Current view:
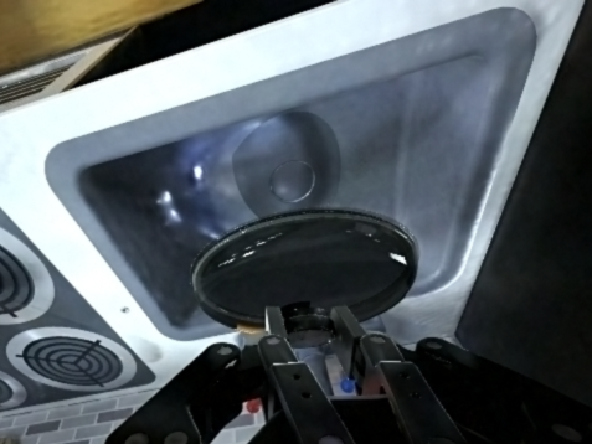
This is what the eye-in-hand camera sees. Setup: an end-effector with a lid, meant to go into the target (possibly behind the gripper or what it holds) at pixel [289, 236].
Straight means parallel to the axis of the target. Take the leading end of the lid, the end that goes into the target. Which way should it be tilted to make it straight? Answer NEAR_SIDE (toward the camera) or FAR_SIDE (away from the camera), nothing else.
FAR_SIDE
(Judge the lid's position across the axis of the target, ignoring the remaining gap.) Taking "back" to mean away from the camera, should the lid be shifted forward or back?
back
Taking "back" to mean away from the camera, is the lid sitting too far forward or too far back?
too far forward
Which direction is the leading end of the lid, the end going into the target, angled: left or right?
right
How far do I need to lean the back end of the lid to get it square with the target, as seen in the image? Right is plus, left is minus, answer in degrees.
6°
